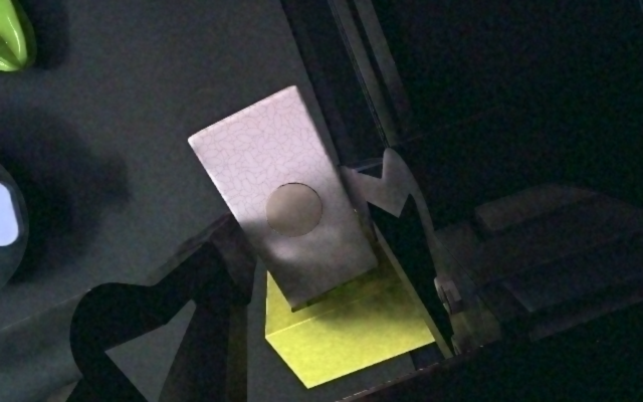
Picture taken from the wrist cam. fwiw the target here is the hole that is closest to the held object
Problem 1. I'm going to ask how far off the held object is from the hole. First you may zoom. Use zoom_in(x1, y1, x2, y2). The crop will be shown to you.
zoom_in(170, 10, 530, 370)
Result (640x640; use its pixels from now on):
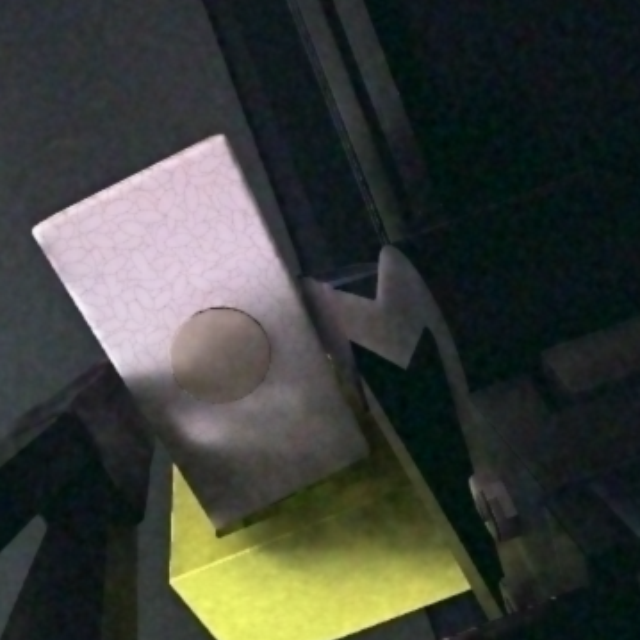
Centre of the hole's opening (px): (287, 473)
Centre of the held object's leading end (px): (285, 469)
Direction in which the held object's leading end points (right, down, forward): [0.42, 0.84, 0.35]
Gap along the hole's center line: 3.3 mm
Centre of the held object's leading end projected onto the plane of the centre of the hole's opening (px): (291, 479)
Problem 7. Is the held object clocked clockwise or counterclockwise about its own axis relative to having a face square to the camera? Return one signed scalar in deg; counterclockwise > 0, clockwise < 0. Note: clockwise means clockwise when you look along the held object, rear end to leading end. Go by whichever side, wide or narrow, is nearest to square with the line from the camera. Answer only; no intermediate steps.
-4
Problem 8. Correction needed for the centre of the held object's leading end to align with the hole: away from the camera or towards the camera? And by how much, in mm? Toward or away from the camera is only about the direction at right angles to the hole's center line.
2.2 mm away
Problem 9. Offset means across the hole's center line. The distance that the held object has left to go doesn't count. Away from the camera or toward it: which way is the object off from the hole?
toward
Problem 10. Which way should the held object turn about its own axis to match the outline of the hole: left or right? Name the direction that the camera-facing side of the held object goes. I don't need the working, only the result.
Left
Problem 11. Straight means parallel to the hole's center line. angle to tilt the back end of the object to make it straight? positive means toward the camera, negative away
+9°
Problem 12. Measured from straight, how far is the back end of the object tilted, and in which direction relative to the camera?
9°, away from the camera
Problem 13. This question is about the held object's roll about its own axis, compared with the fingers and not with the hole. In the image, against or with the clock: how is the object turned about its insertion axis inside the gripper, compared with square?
against the clock
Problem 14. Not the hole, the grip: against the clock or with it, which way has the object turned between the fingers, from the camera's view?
against
